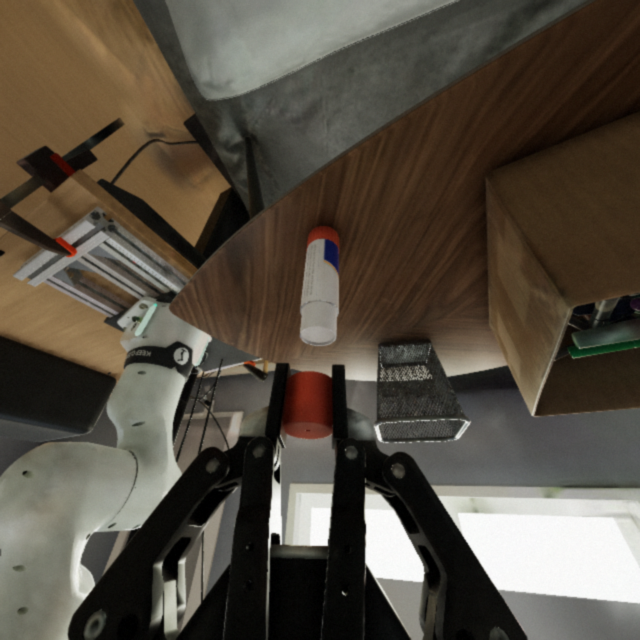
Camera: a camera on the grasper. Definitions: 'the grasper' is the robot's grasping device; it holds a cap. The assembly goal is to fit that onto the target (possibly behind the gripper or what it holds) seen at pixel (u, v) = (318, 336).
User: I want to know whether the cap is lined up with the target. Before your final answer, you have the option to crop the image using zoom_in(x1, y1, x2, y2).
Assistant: zoom_in(210, 270, 400, 460)
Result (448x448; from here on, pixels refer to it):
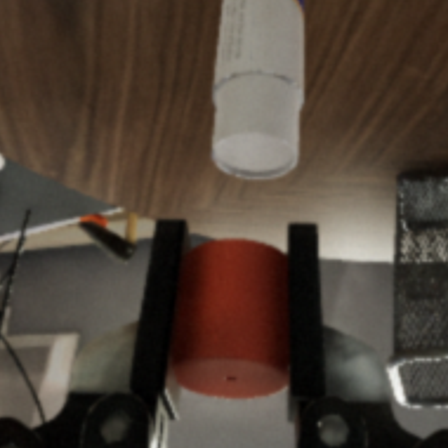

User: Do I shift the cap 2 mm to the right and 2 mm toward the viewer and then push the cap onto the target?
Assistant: Not yet. Tilt the cap's rear end 7° away from the viewer, pivoting on its leading end. Then make that move, and push it straight on.
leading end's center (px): [238, 267]
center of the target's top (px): [254, 157]
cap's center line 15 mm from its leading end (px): [234, 328]
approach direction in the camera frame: [0.04, -0.81, 0.58]
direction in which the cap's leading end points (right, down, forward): [0.04, -0.73, 0.68]
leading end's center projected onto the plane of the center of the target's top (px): [245, 160]
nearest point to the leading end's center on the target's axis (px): [249, 265]
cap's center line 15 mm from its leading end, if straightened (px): [234, 331]
